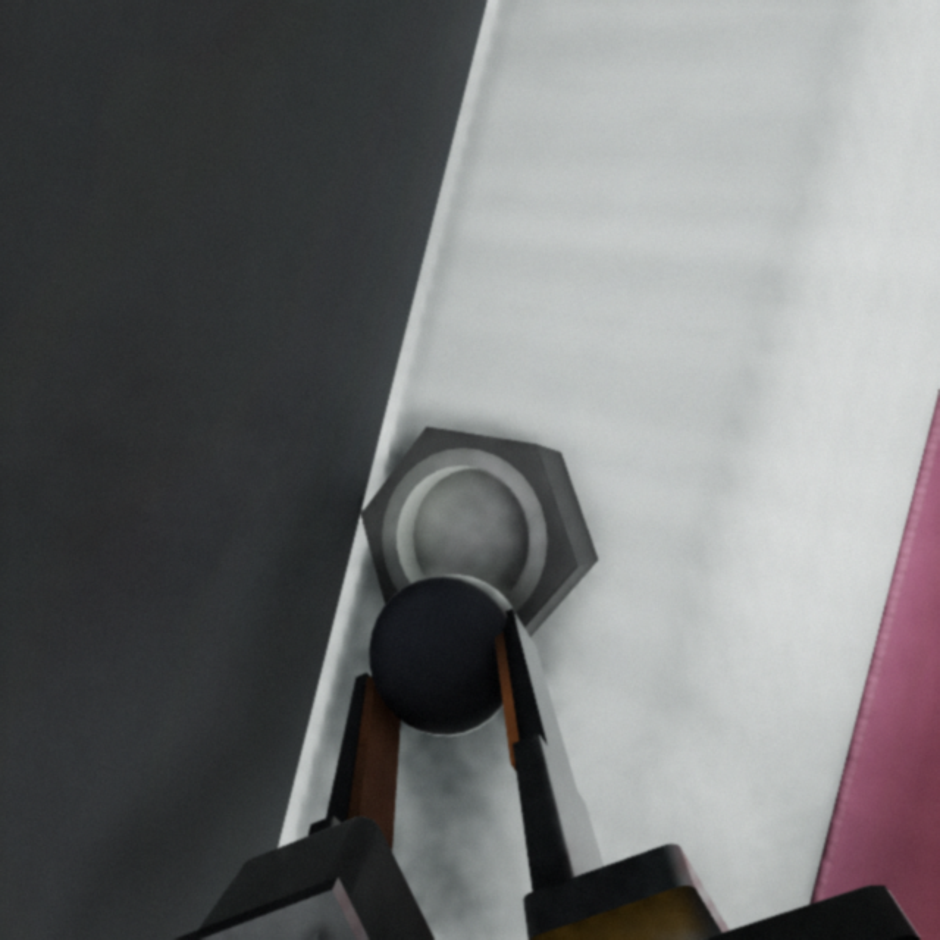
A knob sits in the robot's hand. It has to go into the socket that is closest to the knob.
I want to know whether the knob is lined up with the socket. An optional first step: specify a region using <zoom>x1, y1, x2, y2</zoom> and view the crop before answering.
<zoom>260, 420, 770, 930</zoom>
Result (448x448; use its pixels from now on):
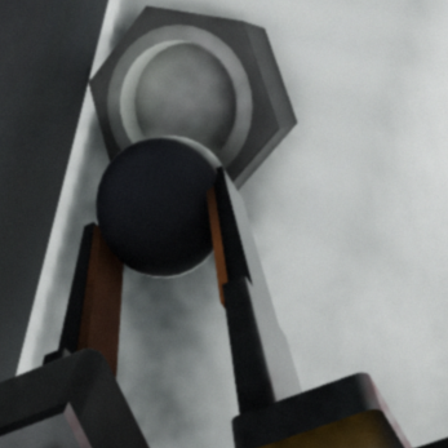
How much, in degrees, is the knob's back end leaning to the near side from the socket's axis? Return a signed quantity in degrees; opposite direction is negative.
11
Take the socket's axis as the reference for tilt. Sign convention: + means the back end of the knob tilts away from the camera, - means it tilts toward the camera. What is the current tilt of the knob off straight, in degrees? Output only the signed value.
-11
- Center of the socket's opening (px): [175, 104]
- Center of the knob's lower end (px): [172, 199]
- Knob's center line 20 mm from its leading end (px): [155, 208]
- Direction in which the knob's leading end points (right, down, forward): [0.24, 0.13, 0.96]
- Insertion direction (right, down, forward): [0.41, 0.06, 0.91]
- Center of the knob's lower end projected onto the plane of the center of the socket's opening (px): [191, 190]
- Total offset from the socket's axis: 33.0 mm
